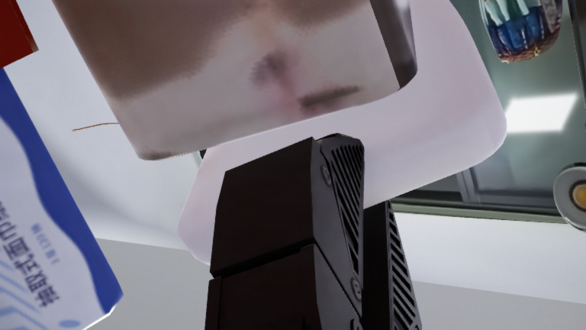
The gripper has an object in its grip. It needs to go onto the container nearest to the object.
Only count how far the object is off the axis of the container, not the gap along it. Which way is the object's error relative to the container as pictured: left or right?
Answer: Right

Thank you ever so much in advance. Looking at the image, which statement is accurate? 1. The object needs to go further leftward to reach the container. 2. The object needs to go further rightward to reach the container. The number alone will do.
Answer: 1

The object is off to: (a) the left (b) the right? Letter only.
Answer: b

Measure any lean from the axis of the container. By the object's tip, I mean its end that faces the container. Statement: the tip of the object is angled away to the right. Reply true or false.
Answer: false

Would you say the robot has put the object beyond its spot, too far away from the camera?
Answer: No
